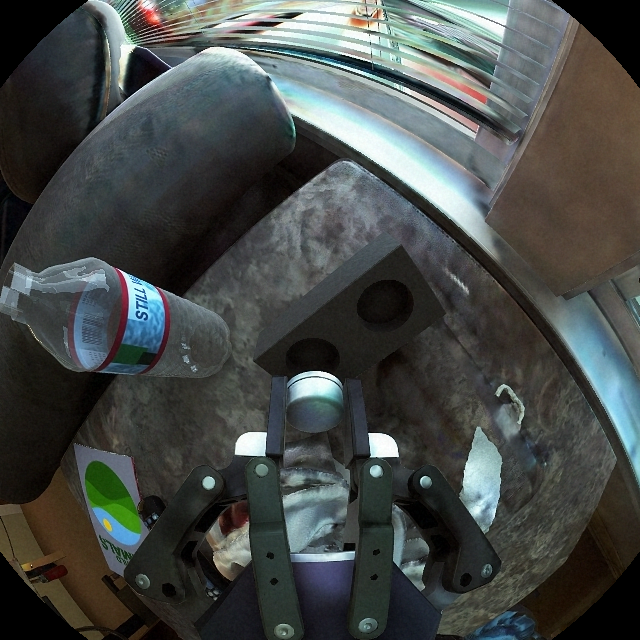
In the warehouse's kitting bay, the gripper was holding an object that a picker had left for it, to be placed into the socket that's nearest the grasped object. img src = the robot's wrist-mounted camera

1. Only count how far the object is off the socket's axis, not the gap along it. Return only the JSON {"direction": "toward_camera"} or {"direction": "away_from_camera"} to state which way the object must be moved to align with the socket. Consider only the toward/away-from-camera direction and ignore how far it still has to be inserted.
{"direction": "toward_camera"}
